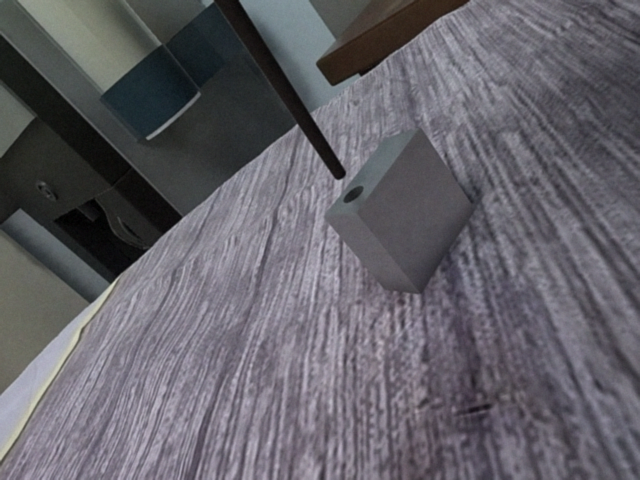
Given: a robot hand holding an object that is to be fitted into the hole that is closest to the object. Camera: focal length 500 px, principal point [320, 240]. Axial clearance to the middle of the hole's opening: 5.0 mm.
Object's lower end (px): [341, 177]
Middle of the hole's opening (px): [353, 194]
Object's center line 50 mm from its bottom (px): [236, 15]
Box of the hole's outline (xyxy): [343, 185, 363, 203]
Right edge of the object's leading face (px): [347, 173]
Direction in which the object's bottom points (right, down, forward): [0.54, 0.75, 0.39]
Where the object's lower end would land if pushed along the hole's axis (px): [351, 190]
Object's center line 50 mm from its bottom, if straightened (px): [223, 25]
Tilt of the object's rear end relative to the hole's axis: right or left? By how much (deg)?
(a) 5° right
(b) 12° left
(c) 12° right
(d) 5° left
a
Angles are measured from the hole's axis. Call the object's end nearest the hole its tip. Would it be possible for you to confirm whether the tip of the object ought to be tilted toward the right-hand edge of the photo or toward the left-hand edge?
It ought to be tilted toward the right-hand edge.
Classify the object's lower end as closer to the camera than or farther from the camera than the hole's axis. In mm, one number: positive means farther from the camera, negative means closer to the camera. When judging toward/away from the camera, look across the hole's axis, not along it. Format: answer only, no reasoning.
3.3
